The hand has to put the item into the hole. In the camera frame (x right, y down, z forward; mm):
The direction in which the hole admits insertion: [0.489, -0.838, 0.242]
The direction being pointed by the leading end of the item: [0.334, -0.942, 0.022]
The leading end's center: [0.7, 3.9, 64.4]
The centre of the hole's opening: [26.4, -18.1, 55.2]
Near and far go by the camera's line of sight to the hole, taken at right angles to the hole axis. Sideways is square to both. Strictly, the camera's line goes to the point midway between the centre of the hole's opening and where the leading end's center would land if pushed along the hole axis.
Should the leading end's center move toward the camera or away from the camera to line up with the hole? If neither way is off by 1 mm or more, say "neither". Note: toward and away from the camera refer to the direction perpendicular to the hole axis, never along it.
Toward
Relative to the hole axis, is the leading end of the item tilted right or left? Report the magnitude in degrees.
Left, 8.8°
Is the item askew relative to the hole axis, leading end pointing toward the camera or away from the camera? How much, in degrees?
Toward, 14.1°
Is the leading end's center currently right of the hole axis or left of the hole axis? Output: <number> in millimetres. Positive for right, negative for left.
-13.5
